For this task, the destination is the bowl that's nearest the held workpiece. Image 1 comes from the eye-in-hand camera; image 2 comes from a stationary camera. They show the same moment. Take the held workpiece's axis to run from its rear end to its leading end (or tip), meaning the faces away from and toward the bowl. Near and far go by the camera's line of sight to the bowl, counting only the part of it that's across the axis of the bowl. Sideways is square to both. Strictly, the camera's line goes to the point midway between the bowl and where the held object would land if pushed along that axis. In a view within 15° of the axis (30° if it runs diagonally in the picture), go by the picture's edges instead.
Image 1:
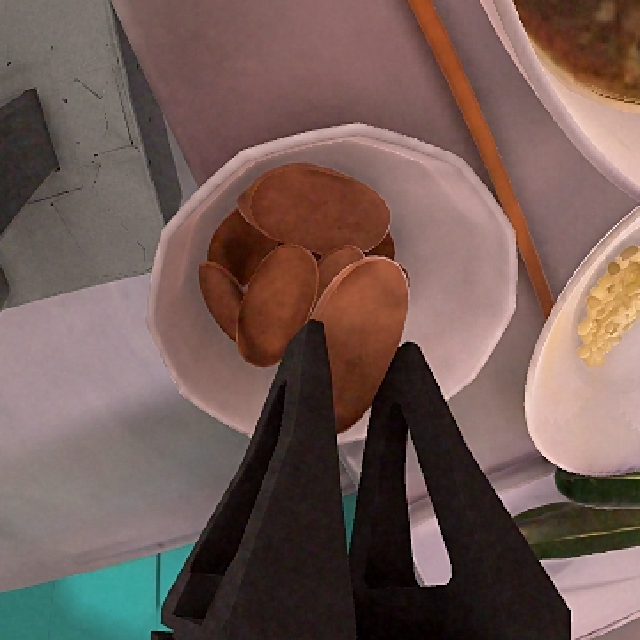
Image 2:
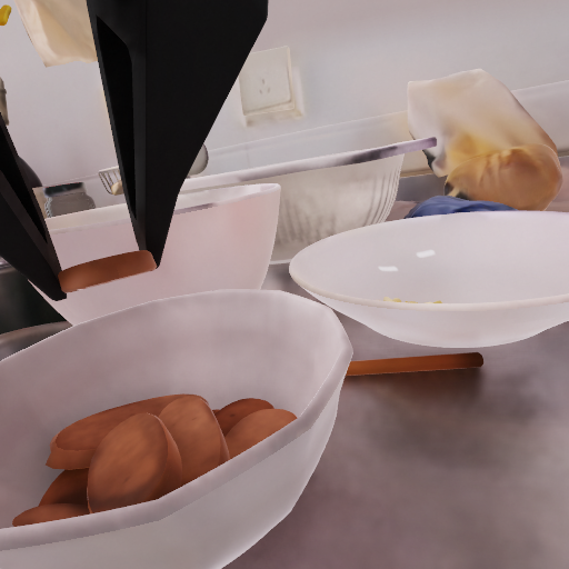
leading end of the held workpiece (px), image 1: (344, 351)
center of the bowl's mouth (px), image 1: (341, 317)
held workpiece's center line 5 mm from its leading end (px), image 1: (349, 360)
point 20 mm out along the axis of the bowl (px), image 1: (353, 358)
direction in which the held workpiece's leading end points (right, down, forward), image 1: [-0.31, -0.43, 0.85]
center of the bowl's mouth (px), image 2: (153, 355)
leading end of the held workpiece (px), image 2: (110, 281)
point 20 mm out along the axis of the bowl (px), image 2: (136, 292)
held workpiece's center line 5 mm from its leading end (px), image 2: (104, 264)
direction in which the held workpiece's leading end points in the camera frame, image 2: [0.25, 0.96, 0.12]
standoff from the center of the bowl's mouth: 24 mm
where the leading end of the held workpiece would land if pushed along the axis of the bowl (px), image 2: (132, 356)
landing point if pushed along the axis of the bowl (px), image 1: (330, 301)

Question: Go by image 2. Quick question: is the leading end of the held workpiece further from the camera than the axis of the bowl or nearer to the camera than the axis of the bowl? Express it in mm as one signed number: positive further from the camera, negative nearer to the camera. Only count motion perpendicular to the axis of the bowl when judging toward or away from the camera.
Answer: +4

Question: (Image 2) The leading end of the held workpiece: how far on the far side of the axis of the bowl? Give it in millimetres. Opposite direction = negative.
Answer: +4

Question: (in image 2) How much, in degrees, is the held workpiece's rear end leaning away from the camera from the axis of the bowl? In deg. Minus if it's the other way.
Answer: +12

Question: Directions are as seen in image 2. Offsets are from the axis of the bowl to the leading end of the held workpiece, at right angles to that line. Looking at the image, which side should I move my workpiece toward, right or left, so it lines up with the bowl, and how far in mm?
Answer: Right, 6 mm
